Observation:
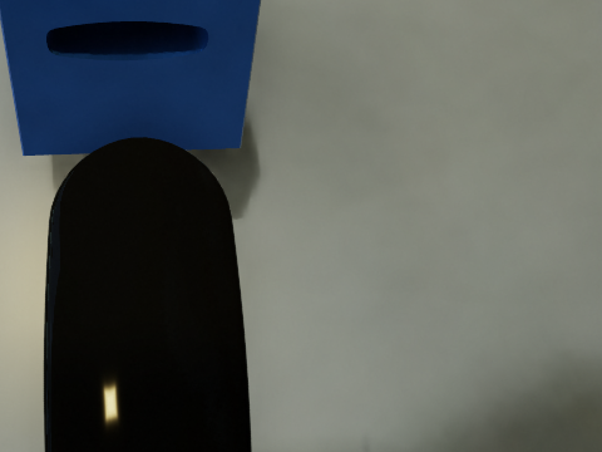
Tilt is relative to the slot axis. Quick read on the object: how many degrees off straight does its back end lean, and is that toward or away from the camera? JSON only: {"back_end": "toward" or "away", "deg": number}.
{"back_end": "away", "deg": 22}
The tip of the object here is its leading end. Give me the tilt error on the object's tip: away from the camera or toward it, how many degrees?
Toward the camera, 22°
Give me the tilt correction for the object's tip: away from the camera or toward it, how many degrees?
Away from the camera, 22°
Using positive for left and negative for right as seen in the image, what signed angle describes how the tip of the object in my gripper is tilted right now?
-4°
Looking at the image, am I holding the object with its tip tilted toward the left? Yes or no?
No
